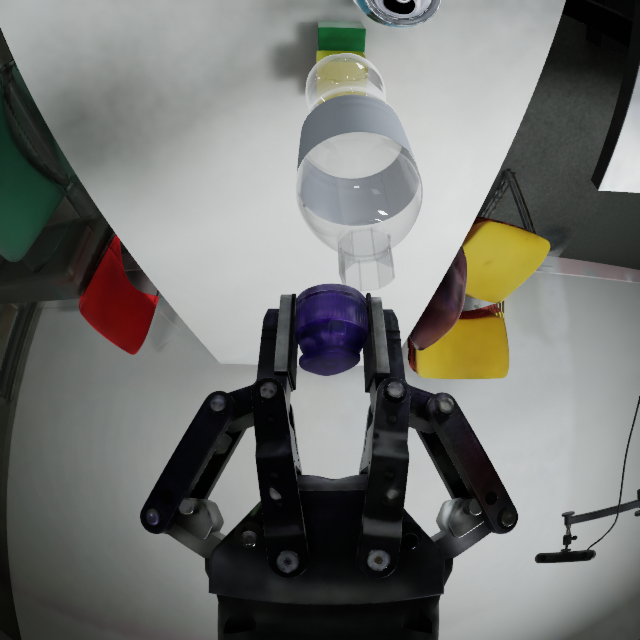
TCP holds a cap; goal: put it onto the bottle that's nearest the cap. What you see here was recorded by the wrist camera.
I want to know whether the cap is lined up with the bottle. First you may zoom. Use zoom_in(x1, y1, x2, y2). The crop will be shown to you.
zoom_in(220, 220, 420, 420)
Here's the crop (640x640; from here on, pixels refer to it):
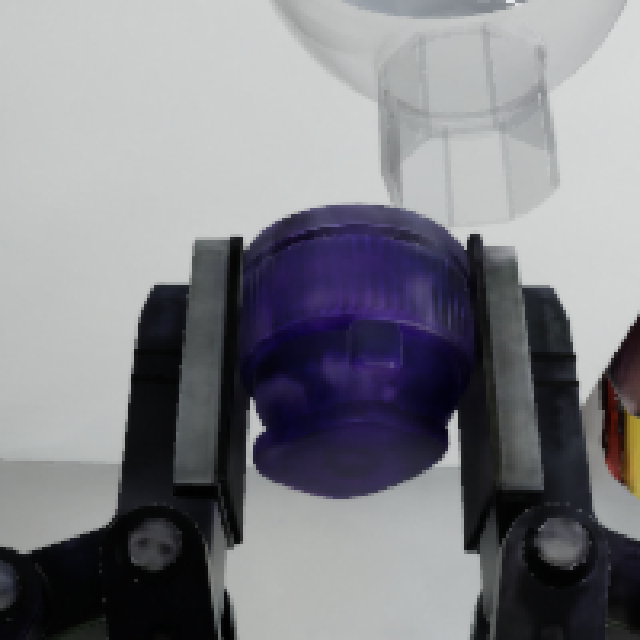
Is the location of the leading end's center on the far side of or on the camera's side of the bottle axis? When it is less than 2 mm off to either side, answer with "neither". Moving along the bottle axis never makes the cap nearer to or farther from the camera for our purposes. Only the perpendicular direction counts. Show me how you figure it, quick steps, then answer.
Leading end at (354, 274), bottle at (472, 180)
Gap along the axis ≈ 14.0 mm
Pushed straight on, it lands at (353, 189)
Its miss has a component of 3.9 px away from the camera
Scale that way ≈ 3.85 px/mm
Offset = 3.9 / 3.85 = 1.0 mm
Answer: neither
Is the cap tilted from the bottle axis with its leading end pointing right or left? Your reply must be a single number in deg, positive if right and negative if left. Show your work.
Leading end at (354, 274)
20 mm back along its center line: (355, 404)
If it were straight, that would be at (356, 410)
The difference has a component of 0.5 px right
At about 7.77 px/mm, that's 0.5 / 7.77 = 0.1 mm
Its rear end leans asin(0.1 / 20) = 0° that way
Answer: 0
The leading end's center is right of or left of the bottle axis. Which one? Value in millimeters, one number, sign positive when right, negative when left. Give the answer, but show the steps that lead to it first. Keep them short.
Leading end at (354, 274), bottle at (472, 180)
Gap along the axis ≈ 14.0 mm
Pushed straight on, it lands at (353, 189)
Its miss has a component of 119.2 px left
Scale that way ≈ 6.95 px/mm
Offset = 119.2 / 6.95 = 17.2 mm
Answer: -17.2
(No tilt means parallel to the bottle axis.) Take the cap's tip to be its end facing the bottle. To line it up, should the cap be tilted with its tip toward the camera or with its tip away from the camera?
Tilt it 6° with its tip toward the camera.
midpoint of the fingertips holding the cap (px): (354, 276)
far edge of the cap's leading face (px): (362, 335)
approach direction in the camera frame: [0.01, -0.90, 0.44]
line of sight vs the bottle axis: 56 degrees
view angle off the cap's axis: 55 degrees
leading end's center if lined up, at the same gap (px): (479, 265)
